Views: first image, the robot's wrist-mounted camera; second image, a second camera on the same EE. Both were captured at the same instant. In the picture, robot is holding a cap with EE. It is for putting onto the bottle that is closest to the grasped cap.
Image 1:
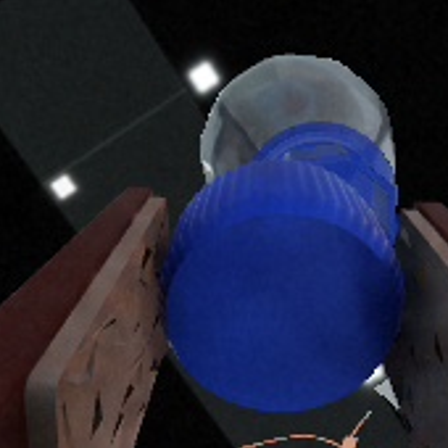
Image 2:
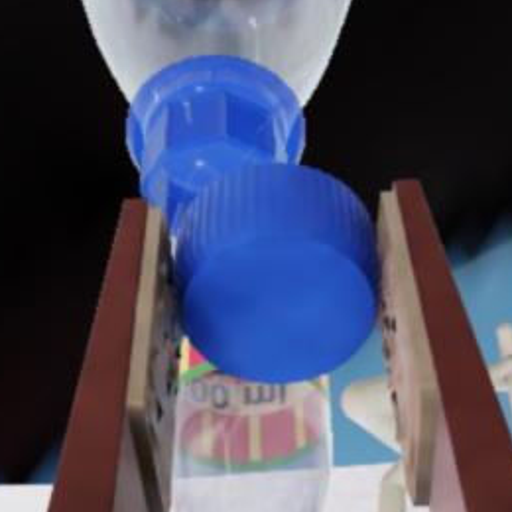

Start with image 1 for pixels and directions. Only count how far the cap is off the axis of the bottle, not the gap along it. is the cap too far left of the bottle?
yes
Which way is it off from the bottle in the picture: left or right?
Left
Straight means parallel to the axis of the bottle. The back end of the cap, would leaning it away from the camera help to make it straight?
No
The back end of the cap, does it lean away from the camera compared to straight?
Yes
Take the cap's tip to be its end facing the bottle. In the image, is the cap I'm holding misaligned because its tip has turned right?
Yes
